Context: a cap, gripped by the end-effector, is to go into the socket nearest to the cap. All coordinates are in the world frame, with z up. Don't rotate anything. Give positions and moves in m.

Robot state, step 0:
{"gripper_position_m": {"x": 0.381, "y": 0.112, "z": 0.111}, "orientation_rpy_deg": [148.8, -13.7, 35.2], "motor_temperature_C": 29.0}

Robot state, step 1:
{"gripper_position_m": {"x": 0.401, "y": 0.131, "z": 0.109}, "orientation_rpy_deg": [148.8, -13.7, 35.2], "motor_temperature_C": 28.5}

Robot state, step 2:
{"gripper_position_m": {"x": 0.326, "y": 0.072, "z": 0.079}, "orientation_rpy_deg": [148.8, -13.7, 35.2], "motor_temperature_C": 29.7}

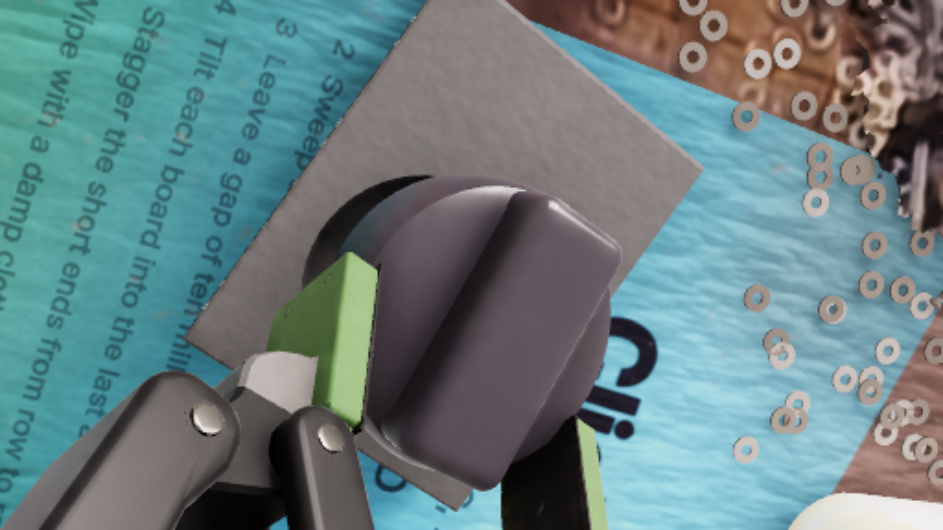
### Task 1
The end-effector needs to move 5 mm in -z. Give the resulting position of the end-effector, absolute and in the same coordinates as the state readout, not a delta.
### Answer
{"x": 0.326, "y": 0.072, "z": 0.074}
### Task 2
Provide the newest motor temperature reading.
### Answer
29.7 C
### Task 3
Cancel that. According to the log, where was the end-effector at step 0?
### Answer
{"x": 0.381, "y": 0.112, "z": 0.111}
